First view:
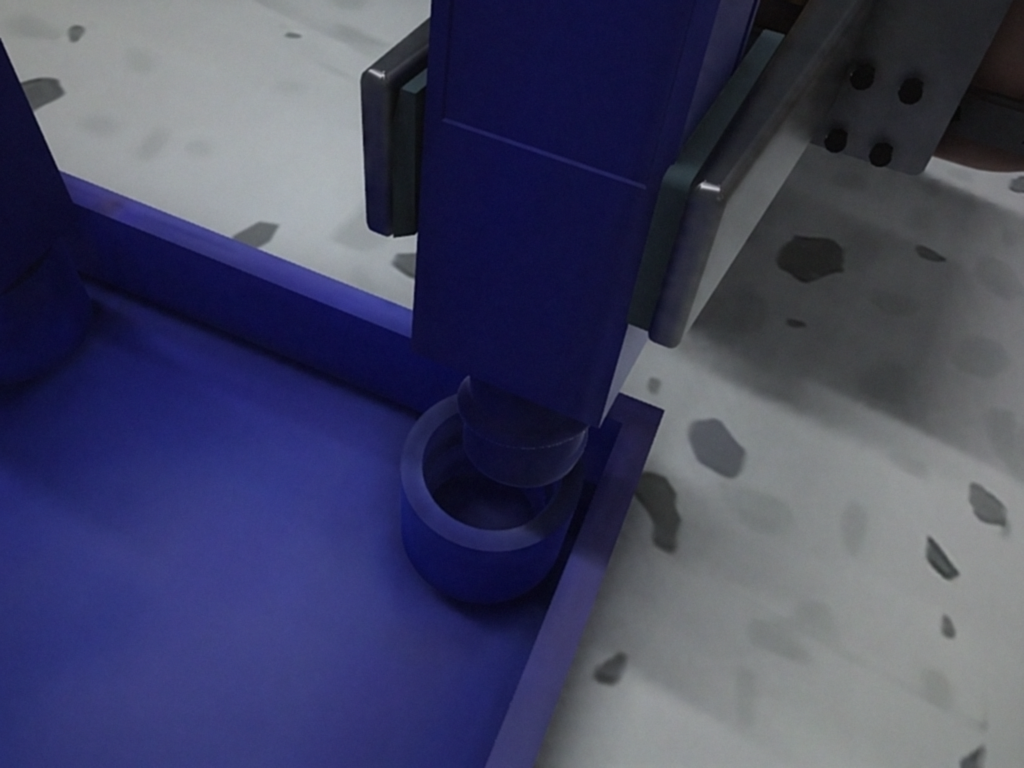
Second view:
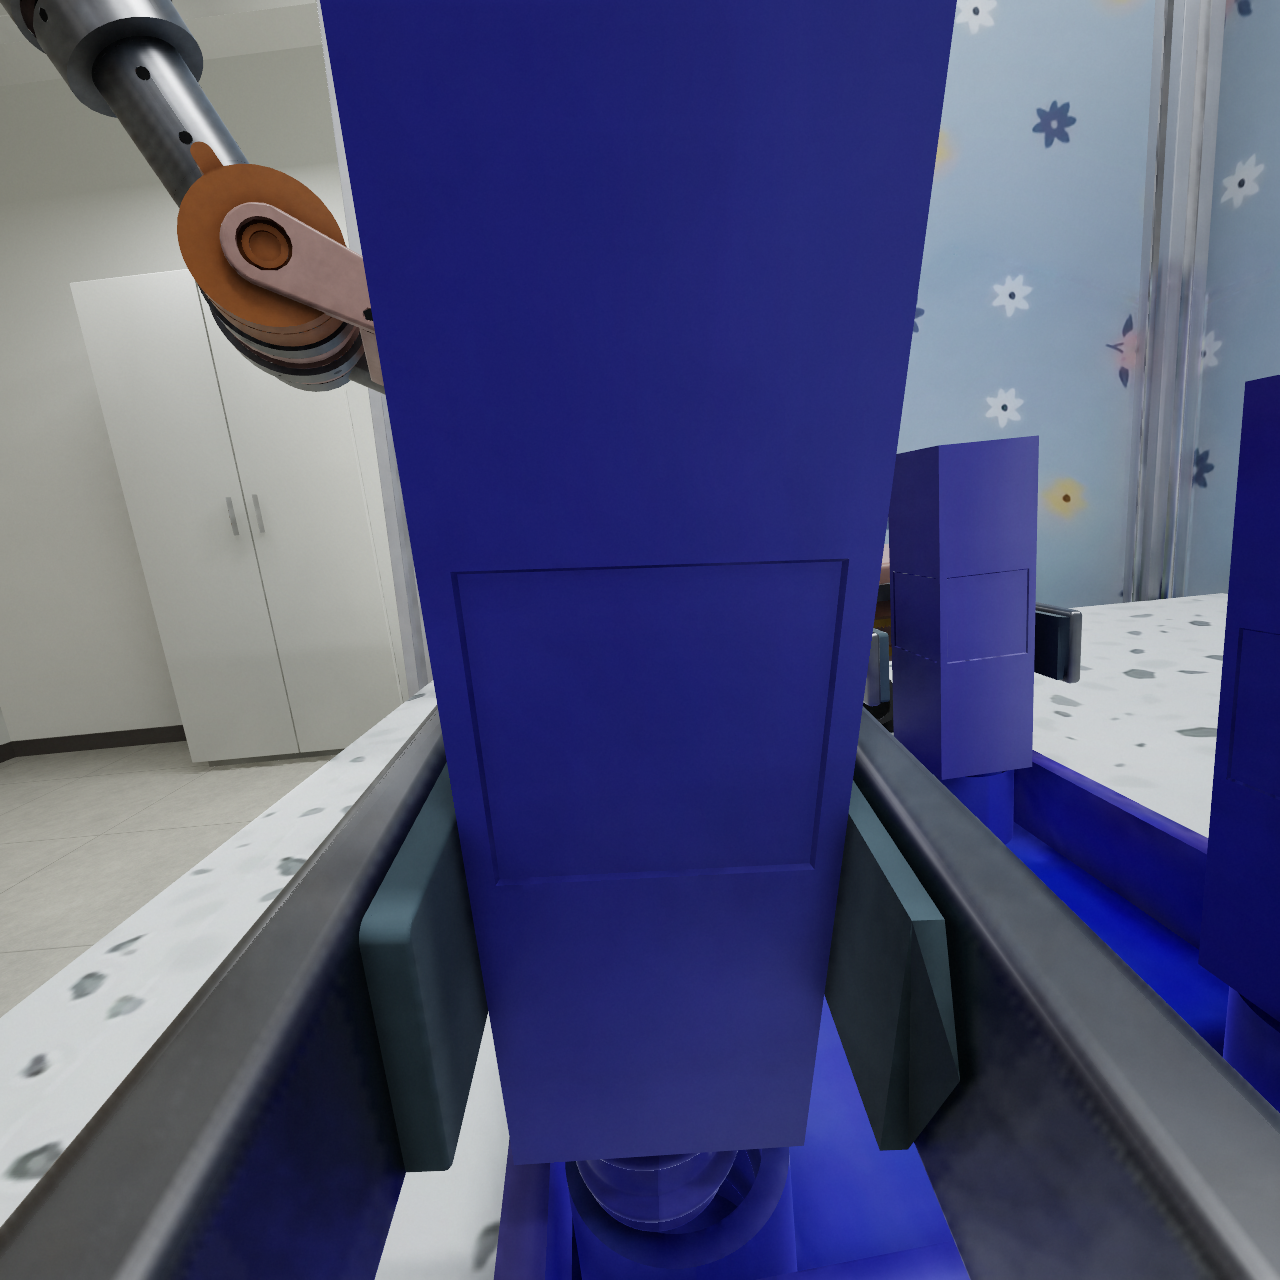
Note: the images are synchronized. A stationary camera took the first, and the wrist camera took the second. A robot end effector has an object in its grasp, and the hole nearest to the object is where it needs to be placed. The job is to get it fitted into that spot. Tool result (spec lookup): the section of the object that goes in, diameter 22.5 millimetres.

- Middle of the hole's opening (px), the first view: (492, 465)
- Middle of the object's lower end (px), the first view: (520, 444)
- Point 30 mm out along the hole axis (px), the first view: (510, 367)
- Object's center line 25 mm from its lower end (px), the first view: (542, 335)
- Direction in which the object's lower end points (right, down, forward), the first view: [-0.13, 0.72, 0.68]
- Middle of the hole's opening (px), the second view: (675, 1138)
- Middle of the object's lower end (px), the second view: (653, 1142)
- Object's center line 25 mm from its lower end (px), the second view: (650, 1020)
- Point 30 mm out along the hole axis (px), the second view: (655, 960)
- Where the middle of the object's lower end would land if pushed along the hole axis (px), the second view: (656, 1167)
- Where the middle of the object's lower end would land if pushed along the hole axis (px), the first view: (518, 456)
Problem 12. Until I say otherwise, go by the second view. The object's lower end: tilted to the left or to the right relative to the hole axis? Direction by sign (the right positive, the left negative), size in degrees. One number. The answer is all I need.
-3.7
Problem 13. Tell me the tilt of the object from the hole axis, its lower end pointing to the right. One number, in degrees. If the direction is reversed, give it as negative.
-3.7
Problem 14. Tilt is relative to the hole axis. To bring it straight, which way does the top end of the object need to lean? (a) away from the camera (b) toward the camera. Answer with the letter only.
a
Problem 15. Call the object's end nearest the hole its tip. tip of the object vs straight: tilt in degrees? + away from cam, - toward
+12.1°
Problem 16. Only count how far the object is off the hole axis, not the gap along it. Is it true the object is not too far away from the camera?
Yes
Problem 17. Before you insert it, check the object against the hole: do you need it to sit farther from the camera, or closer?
Farther
